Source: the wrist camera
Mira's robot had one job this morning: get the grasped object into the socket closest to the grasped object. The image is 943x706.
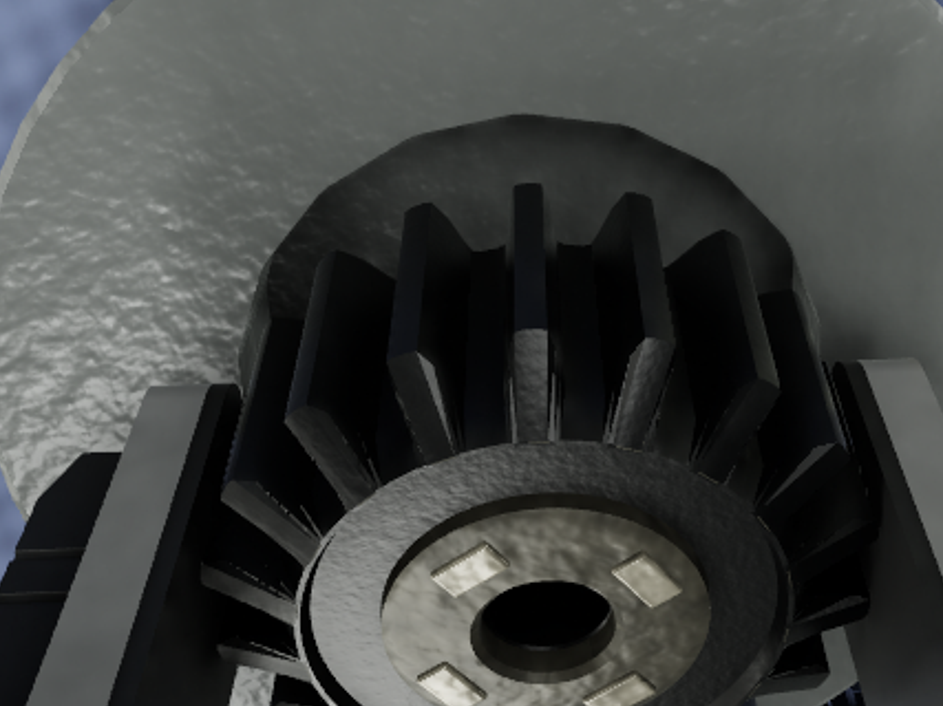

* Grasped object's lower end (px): [541, 420]
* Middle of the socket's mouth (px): [534, 383]
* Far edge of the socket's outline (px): [537, 615]
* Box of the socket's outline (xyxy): [243, 113, 819, 615]
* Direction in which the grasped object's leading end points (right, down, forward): [-0.07, -0.49, 0.87]
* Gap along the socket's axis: 5.3 mm
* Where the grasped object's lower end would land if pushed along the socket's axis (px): [541, 387]
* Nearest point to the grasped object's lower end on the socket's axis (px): [534, 416]
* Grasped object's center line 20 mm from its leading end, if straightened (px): [544, 574]
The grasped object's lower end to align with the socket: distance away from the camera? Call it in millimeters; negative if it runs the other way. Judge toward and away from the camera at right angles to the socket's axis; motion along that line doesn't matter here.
-0.4
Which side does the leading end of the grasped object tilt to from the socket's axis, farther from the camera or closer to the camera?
Closer
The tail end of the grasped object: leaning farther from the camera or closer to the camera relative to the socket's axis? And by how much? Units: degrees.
Farther, 9°
